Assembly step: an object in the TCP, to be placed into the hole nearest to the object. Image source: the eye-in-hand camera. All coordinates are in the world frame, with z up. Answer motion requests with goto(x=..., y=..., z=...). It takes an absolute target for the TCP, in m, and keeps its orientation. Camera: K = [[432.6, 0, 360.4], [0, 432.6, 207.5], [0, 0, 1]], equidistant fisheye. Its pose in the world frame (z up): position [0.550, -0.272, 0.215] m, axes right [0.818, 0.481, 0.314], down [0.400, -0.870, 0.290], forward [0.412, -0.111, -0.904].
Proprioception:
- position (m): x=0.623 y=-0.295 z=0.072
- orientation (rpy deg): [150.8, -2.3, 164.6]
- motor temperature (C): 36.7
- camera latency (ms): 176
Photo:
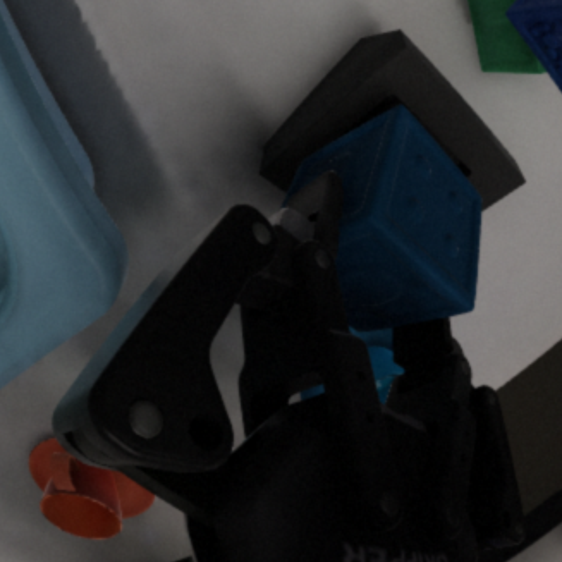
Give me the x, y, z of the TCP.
x=0.623 y=-0.295 z=0.072
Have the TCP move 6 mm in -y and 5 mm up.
goto(x=0.623, y=-0.301, z=0.077)
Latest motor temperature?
36.7 C
